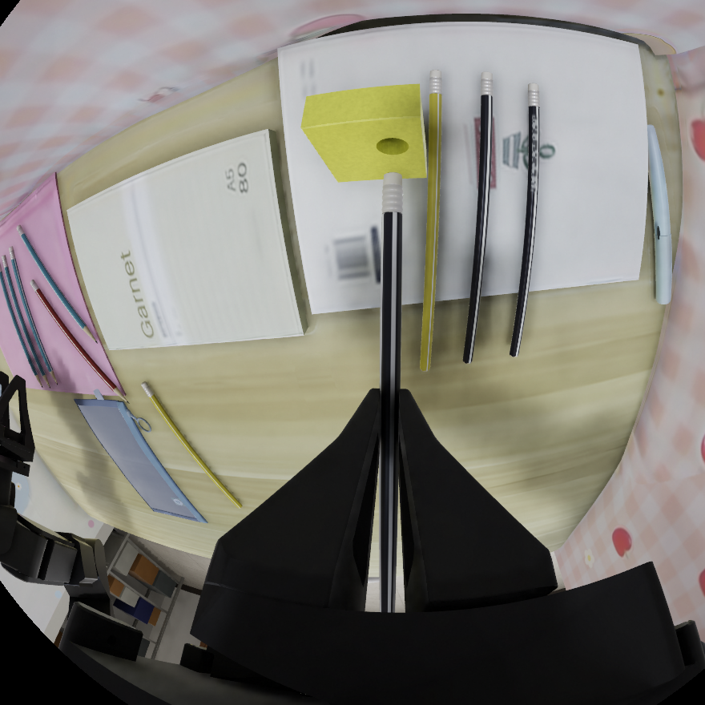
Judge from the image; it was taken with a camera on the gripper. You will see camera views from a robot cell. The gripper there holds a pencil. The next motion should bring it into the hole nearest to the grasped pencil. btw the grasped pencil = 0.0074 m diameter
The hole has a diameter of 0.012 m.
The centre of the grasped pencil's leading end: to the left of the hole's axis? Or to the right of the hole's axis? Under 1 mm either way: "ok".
ok

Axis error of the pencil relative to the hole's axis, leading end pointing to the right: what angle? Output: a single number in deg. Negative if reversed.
0

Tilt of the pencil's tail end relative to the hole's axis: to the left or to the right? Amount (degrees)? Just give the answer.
0°

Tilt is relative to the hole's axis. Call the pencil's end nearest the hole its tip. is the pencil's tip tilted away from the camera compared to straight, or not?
no

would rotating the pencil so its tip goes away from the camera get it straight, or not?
yes
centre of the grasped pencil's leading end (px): [392, 174]
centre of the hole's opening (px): [392, 146]
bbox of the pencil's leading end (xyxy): [383, 170, 402, 178]
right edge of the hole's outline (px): [408, 147]
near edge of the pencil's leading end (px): [392, 170]
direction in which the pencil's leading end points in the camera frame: [0.01, -1.00, 0.03]
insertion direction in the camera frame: [0.02, -1.00, 0.09]
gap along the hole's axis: 11.9 mm
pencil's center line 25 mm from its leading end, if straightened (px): [391, 240]
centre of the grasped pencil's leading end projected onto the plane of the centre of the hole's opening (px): [393, 146]
